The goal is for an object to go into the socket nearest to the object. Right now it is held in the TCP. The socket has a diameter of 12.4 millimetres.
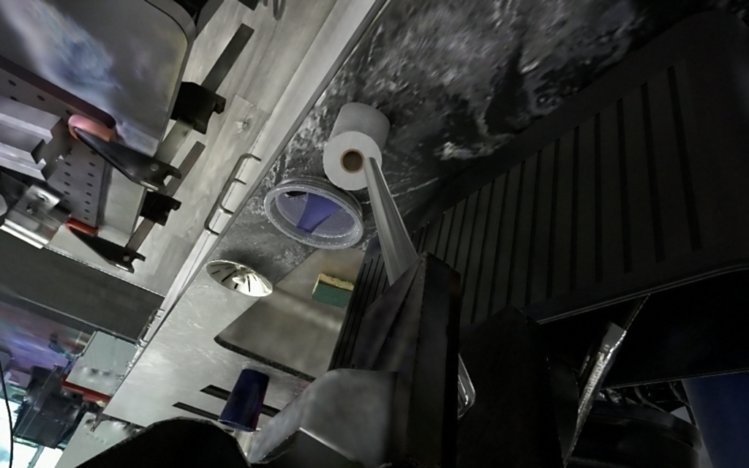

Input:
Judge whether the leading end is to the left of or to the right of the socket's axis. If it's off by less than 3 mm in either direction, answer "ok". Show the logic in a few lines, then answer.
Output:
Leading end at [370, 164], socket at [352, 161]
Gap along the axis ≈ 8.8 mm
Pushed straight in, it lands at [369, 162]
Its miss has a component of 16.9 px to the right
Scale that way ≈ 1.64 px/mm
Offset = 16.9 / 1.64 = 10.3 mm
So: Right
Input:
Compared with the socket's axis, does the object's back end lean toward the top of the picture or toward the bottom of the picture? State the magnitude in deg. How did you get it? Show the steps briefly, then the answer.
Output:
Leading end at [370, 164]
50 mm back along its center line: [376, 182]
If it were straight, that would be at [376, 179]
The difference has a component of 3.2 px toward the bottom of the picture
At about 2.02 px/mm, that's 3.2 / 2.02 = 1.6 mm
Its back end leans asin(1.6 / 50) = 2° that way, so its leading end points toward the top of the picture
So: 2 degrees down
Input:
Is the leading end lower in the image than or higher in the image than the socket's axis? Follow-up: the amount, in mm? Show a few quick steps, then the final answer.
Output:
Leading end at [370, 164], socket at [352, 161]
Gap along the axis ≈ 8.8 mm
Pushed straight in, it lands at [369, 162]
Its miss has a component of 1.8 px toward the bottom of the picture
Scale that way ≈ 1.65 px/mm
Offset = 1.8 / 1.65 = 1.1 mm
So: 1.1 mm lower
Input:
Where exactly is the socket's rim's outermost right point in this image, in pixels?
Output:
[362, 161]
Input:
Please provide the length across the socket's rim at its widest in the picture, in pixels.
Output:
21
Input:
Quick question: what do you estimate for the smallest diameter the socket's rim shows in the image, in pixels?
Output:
20
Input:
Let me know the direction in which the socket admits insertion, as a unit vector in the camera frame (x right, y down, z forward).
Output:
[-0.07, -0.28, 0.96]
